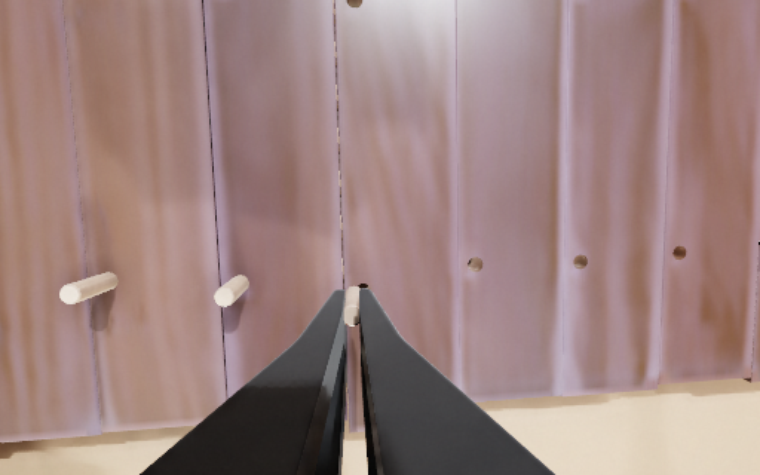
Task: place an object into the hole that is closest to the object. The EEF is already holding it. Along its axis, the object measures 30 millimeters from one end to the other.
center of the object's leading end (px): [354, 294]
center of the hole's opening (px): [363, 291]
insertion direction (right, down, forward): [-0.11, -0.09, 0.99]
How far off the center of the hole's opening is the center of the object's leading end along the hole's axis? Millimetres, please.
Hard to tell when looking along the axis: probably 1 to 16 mm. A side view would help.
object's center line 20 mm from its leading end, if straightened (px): [357, 310]
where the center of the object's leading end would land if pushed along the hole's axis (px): [353, 290]
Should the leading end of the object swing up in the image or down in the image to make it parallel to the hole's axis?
up
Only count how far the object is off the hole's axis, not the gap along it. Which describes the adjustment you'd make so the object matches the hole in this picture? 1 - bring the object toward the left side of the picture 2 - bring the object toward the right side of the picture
2
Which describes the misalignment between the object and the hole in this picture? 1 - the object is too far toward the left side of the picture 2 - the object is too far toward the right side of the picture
1
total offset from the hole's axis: 3.5 mm
